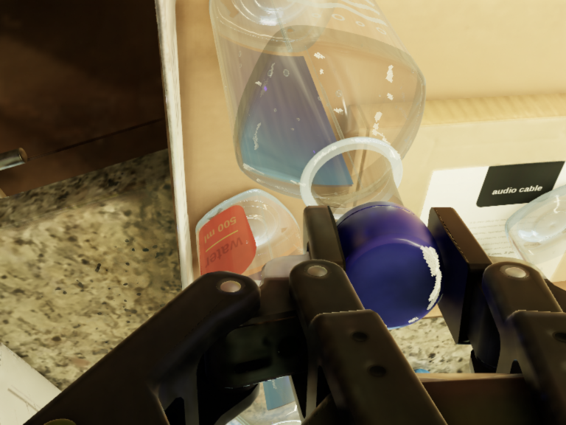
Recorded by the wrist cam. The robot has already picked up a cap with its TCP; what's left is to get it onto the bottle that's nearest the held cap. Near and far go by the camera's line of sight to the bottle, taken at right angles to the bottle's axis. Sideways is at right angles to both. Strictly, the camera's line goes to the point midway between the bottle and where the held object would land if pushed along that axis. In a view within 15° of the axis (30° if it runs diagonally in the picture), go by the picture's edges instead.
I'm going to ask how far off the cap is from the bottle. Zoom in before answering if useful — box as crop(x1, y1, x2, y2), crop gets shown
crop(260, 150, 440, 330)
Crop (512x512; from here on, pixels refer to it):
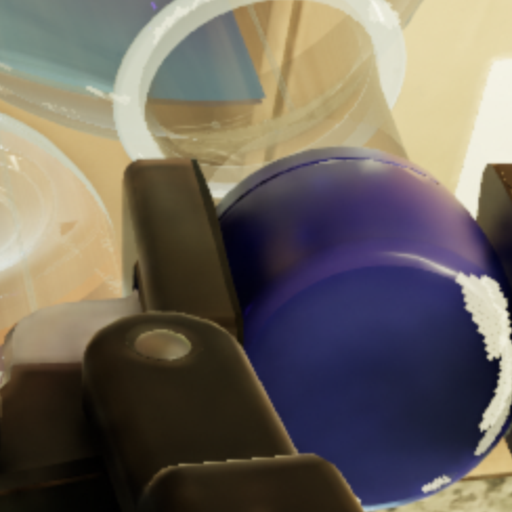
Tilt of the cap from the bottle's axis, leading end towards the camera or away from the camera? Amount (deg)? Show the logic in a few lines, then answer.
If it were straight, the cap would be seen about 50° from end-on
It's seen about 29° from end-on
Its rear end leans 50 - 29 = 21° towards the camera, so its leading end points away from the camera
Answer: Away, 21°
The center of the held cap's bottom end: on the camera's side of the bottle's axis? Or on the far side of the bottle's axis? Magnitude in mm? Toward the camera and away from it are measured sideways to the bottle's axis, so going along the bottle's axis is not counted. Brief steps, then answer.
Leading end at [330, 277], bottle at [305, 204]
Gap along the axis ≈ 8.9 mm
Pushed straight on, it lands at [306, 216]
Its miss has a component of 11.8 px away from the camera
Scale that way ≈ 6.49 px/mm
Offset = 11.8 / 6.49 = 1.8 mm
Answer: Far side, 1.8 mm
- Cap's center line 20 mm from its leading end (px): [370, 379]
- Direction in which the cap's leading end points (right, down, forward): [-0.04, -0.40, 0.91]
